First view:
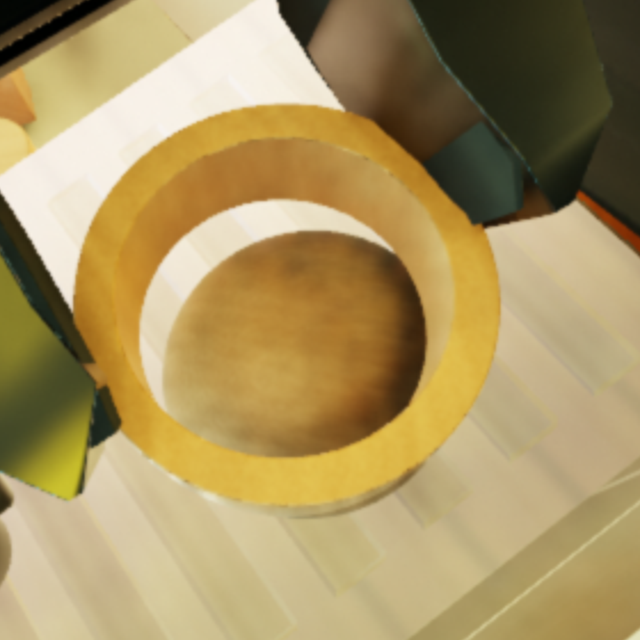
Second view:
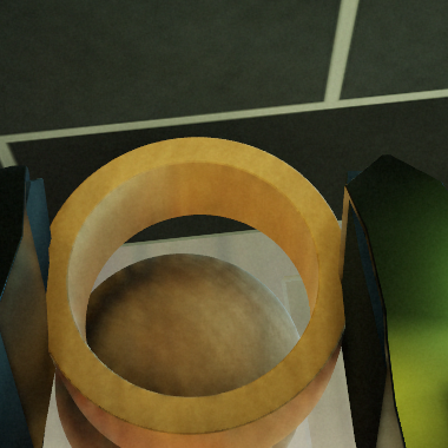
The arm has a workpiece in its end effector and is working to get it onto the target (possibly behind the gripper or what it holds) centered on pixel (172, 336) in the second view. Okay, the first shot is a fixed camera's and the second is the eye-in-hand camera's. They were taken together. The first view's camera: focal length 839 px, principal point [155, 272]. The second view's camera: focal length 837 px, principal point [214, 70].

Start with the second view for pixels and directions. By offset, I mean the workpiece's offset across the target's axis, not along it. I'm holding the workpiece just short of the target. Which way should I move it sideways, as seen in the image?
Left.
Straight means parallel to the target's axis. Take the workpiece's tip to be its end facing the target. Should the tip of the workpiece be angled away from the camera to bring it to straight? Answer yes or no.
yes
